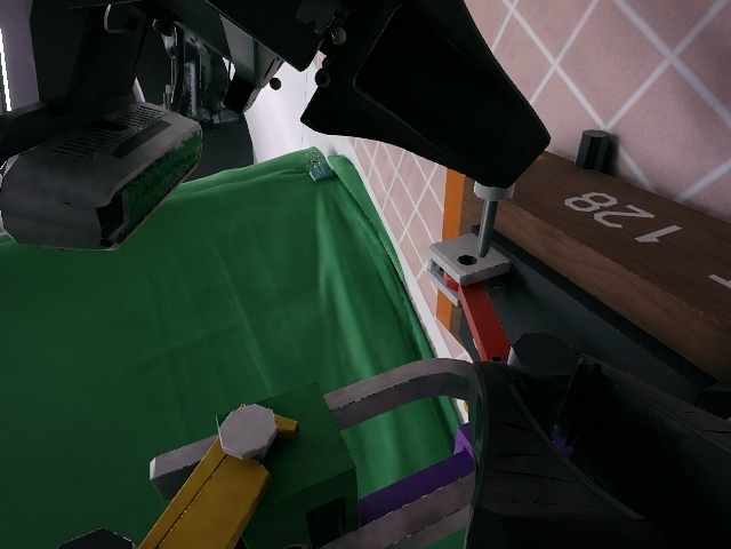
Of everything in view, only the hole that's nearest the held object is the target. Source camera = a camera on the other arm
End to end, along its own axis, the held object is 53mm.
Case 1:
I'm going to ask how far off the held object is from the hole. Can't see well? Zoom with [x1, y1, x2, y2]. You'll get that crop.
[410, 180, 560, 330]
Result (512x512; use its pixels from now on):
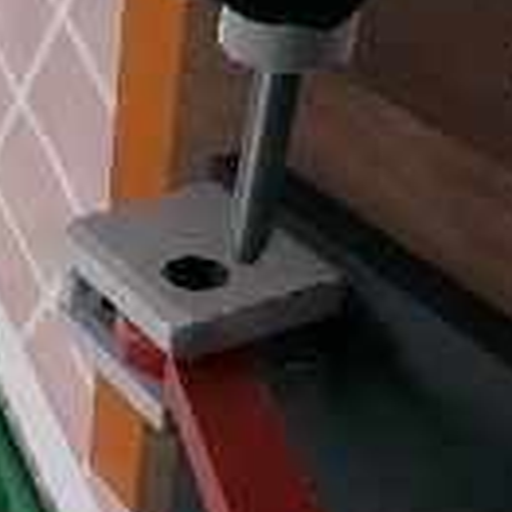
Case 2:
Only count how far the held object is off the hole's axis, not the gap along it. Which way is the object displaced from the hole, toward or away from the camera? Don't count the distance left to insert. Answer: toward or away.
toward
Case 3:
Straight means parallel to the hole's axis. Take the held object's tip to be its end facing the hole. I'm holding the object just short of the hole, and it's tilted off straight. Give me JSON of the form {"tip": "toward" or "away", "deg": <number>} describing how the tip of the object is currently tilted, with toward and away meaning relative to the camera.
{"tip": "toward", "deg": 5}
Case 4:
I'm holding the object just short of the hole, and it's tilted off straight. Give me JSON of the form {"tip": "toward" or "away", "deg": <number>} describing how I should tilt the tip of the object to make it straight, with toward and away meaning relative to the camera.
{"tip": "away", "deg": 5}
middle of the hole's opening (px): [195, 274]
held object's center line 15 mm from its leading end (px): [265, 145]
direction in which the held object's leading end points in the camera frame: [-0.02, 0.86, 0.51]
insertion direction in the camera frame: [0.04, 0.82, 0.57]
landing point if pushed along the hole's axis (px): [237, 310]
